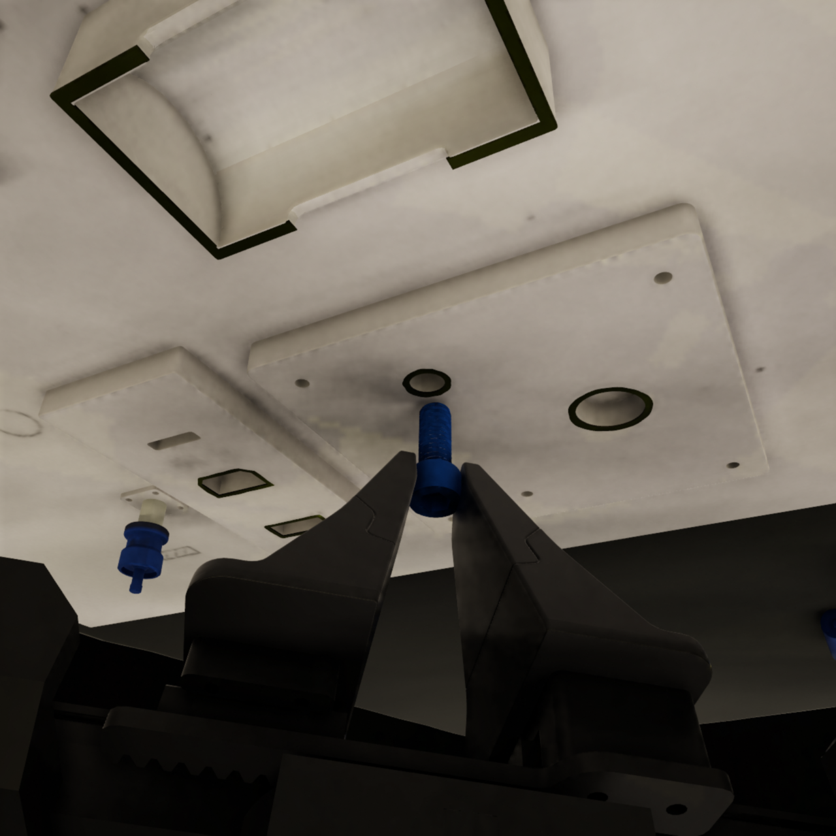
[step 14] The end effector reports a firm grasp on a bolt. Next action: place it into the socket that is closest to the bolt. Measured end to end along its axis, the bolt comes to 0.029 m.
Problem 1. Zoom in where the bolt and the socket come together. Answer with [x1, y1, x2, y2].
[310, 370, 530, 590]
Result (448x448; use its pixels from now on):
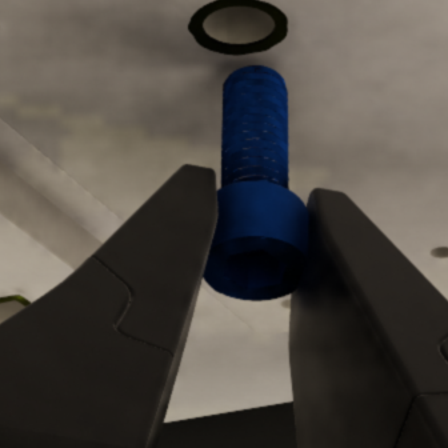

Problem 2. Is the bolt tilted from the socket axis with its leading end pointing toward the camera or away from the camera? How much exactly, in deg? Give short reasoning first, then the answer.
If it were straight, the bolt would be seen about 58° from end-on
It's seen about 47° from end-on
Its rear end leans 58 - 47 = 11° toward the camera, so its leading end points away from the camera
Final answer: Away, 11°

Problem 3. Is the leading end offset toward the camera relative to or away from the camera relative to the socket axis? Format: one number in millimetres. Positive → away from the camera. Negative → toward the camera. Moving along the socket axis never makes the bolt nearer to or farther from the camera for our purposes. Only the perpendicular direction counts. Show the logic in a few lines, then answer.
Leading end at [255, 87], socket at [238, 26]
Gap along the axis ≈ 3.5 mm
Pushed straight in, it lands at [255, 64]
Its miss has a component of 37.3 px away from the camera
Scale that way ≈ 4.43 px/mm
Offset = 37.3 / 4.43 = 8.4 mm
Final answer: 8.4

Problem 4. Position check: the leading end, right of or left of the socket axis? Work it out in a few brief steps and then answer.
Leading end at [255, 87], socket at [238, 26]
Gap along the axis ≈ 3.5 mm
Pushed straight in, it lands at [255, 64]
Its miss has a component of 17.3 px right
Scale that way ≈ 7.95 px/mm
Offset = 17.3 / 7.95 = 2.2 mm
Final answer: Right

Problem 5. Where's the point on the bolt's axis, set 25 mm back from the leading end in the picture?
[254, 244]

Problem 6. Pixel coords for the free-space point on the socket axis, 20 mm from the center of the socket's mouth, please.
[235, 167]

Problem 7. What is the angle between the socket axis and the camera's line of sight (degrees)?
56°

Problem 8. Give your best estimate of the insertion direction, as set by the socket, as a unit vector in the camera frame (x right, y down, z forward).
[0.02, -0.85, 0.53]

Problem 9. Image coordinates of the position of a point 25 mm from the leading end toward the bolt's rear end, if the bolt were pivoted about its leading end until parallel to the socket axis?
[252, 265]

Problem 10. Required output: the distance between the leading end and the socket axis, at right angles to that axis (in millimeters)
8.7 mm
